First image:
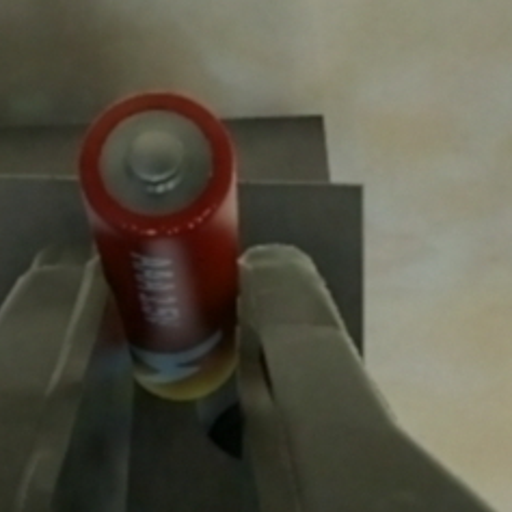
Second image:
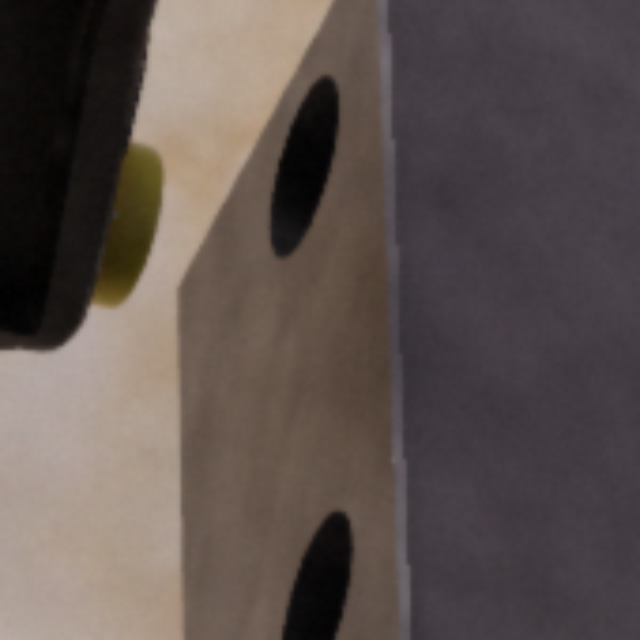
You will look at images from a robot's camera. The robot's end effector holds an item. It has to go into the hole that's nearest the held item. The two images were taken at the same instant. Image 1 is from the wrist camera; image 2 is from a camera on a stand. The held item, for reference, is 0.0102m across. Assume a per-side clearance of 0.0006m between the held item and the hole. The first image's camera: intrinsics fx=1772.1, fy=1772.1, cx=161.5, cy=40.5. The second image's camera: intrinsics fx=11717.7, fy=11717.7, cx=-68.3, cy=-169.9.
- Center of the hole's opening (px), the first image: (259, 400)
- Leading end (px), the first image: (182, 343)
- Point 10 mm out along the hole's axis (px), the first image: (259, 372)
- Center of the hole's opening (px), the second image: (304, 167)
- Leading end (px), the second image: (141, 231)
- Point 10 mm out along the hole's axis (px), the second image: (149, 125)
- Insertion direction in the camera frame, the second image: [0.94, 0.26, 0.23]
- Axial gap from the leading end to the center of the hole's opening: 10 mm
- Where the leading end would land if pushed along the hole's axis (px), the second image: (291, 271)
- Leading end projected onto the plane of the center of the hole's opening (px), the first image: (187, 372)

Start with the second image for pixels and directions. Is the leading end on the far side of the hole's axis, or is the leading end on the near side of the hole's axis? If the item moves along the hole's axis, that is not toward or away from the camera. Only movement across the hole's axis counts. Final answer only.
Near side

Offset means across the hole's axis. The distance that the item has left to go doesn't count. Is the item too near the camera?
Yes

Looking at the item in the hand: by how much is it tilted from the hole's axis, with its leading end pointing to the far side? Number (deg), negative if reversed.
0
